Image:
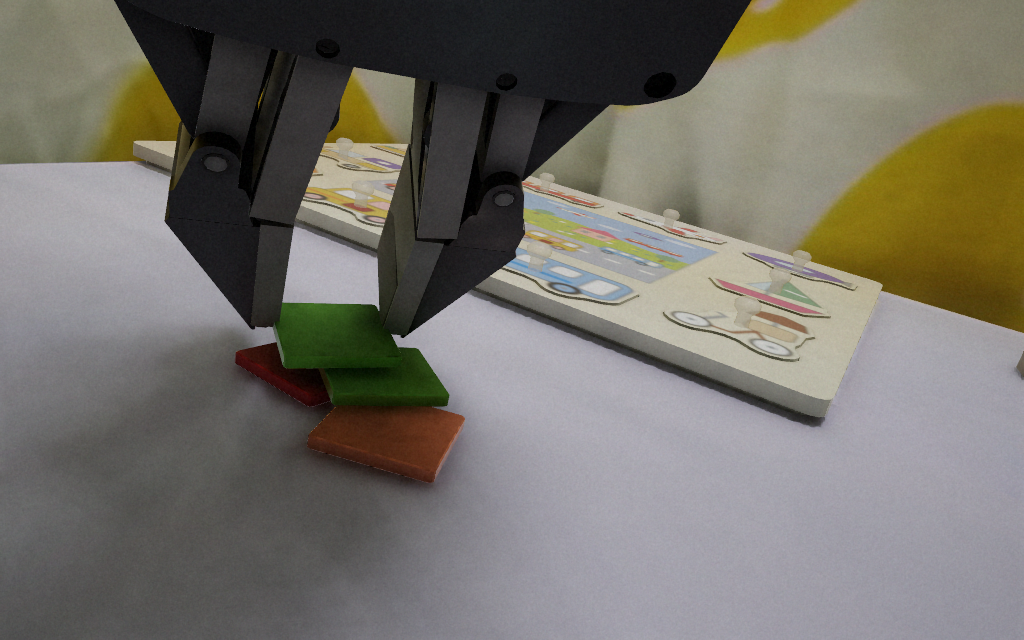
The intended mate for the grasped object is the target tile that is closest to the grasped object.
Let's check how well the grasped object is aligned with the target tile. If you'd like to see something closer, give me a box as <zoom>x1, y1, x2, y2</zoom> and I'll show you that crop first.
<zoom>170, 140, 540, 510</zoom>
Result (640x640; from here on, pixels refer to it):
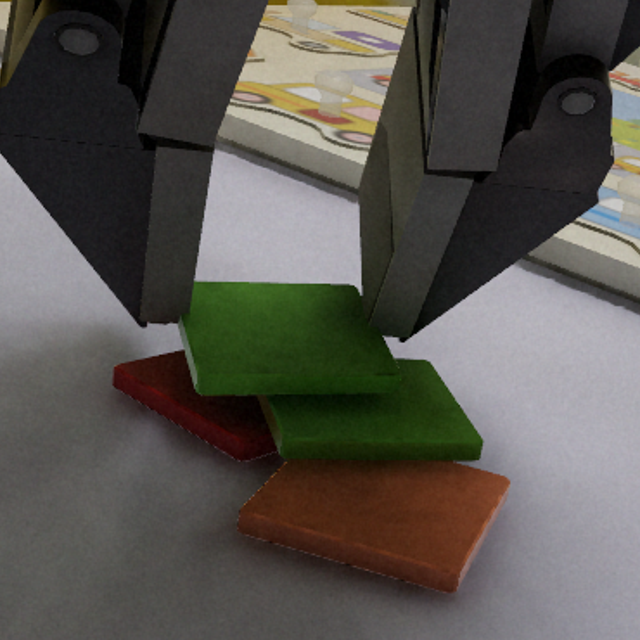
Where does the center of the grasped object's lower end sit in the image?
(282, 345)
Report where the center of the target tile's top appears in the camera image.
(364, 394)
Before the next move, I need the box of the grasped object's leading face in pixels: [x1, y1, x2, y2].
[169, 299, 400, 397]
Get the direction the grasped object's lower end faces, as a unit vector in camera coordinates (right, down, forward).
[-0.21, 0.88, 0.42]
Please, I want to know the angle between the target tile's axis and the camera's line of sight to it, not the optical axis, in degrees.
66°
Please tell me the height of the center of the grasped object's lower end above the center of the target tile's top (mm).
3 mm
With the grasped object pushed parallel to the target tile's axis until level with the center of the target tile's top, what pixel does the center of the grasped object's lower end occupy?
(279, 363)
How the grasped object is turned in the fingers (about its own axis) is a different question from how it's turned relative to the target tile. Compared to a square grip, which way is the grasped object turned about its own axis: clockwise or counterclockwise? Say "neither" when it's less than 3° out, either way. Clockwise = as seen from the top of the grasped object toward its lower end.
Counterclockwise
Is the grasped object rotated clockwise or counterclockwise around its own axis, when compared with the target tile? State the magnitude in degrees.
Counterclockwise, 1°
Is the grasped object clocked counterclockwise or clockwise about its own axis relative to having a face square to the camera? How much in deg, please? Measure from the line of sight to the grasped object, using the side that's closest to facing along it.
Counterclockwise, 14°
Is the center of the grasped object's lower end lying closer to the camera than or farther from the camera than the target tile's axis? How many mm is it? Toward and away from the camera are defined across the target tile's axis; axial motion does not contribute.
Farther, 6 mm
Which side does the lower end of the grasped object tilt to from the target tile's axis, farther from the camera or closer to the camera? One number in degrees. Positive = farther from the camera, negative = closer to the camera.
6
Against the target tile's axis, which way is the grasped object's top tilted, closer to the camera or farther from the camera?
Closer
